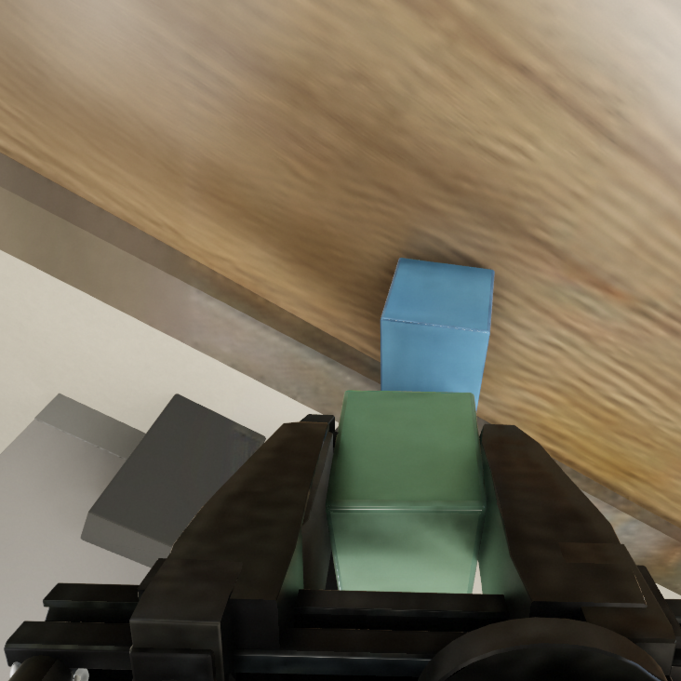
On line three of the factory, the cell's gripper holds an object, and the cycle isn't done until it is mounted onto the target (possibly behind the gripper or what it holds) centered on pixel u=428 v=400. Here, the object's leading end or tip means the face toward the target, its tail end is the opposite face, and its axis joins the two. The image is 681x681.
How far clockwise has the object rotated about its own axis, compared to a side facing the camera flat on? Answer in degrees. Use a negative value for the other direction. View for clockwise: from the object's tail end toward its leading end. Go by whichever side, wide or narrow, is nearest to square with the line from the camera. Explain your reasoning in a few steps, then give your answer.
Across its leading end, its midline runs from (351,470) to (464,472)
Square to the camera, that would run from (351,470) to (464,472)
So it's rolled about 0°
Answer: 0

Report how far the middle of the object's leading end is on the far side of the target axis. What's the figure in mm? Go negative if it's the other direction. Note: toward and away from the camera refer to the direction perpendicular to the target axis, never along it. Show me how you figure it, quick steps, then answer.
Leading end at (408,471), target at (428,400)
Gap along the axis ≈ 23.3 mm
Pushed straight on, it lands at (422,404)
Its miss has a component of 5.4 px away from the camera
Scale that way ≈ 2.17 px/mm
Offset = 5.4 / 2.17 = 2.5 mm
Answer: 2.5

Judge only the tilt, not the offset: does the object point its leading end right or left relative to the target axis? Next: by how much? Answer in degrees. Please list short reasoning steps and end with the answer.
Leading end at (408,471)
30 mm back along its center line: (405,589)
If it were straight, that would be at (383,590)
The difference has a component of 21.5 px right
At about 4.6 px/mm, that's 21.5 / 4.6 = 4.7 mm
Its tail end leans asin(4.7 / 30) = 9° that way, so its leading end points left
Answer: left, 9°

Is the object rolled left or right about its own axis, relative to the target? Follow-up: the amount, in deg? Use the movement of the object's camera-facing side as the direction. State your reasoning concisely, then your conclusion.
Across its leading end, its midline runs from (351,470) to (464,472)
Matched to the target, that would run from (351,469) to (464,473)
So it's rolled about 2° left
Answer: left, 2°

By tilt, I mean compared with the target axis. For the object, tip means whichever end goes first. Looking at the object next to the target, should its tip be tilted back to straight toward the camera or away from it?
Its tip should be tilted back toward the camera.

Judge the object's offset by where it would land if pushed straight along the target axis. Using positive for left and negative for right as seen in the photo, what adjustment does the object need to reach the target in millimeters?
-1.5 mm

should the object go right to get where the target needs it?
yes

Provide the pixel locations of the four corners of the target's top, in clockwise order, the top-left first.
(378,316), (492,332), (467,466), (380,451)

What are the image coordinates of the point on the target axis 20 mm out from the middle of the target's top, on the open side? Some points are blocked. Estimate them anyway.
(417,456)

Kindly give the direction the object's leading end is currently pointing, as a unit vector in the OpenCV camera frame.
[0.01, -0.58, 0.81]

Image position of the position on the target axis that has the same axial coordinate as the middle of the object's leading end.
(415,467)
